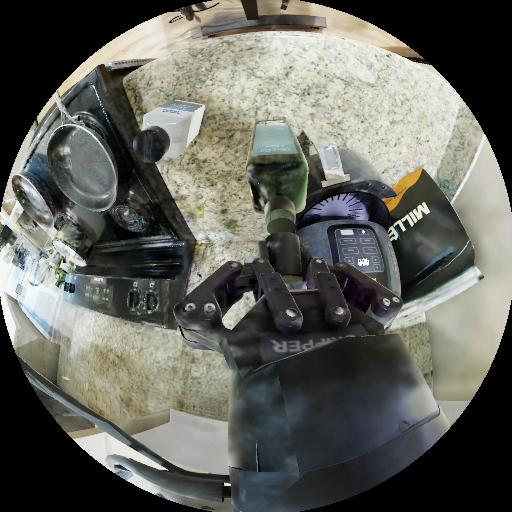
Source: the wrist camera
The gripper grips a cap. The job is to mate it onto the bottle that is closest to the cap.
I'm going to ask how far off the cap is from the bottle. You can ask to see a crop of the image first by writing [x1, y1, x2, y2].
[240, 190, 360, 310]
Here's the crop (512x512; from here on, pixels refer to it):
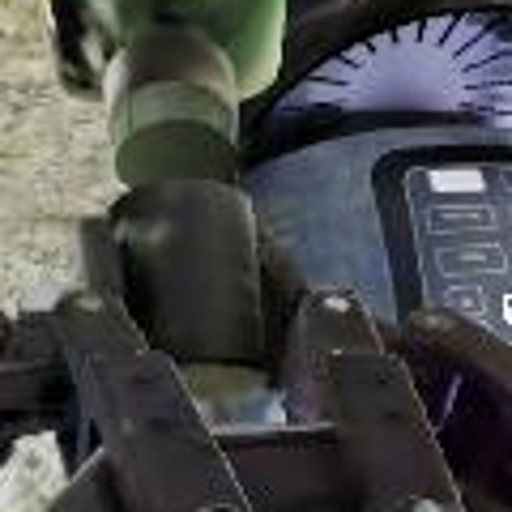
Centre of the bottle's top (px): (175, 162)
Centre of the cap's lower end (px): (179, 214)
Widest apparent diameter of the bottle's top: 124 px
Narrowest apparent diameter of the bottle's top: 83 px
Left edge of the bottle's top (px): (113, 166)
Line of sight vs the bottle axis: 48.1°
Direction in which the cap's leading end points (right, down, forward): [0.00, -0.92, 0.38]
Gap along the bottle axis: 13.3 mm
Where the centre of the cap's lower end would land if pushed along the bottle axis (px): (176, 167)
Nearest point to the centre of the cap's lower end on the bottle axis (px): (178, 209)
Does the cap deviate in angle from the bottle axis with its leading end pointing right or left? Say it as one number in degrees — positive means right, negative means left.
-0.6
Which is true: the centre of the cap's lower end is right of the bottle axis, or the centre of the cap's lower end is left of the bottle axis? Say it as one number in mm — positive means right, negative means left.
0.2
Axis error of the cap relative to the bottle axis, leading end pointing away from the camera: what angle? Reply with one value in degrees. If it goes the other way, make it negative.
-10.8
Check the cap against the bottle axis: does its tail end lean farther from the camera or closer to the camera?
Farther
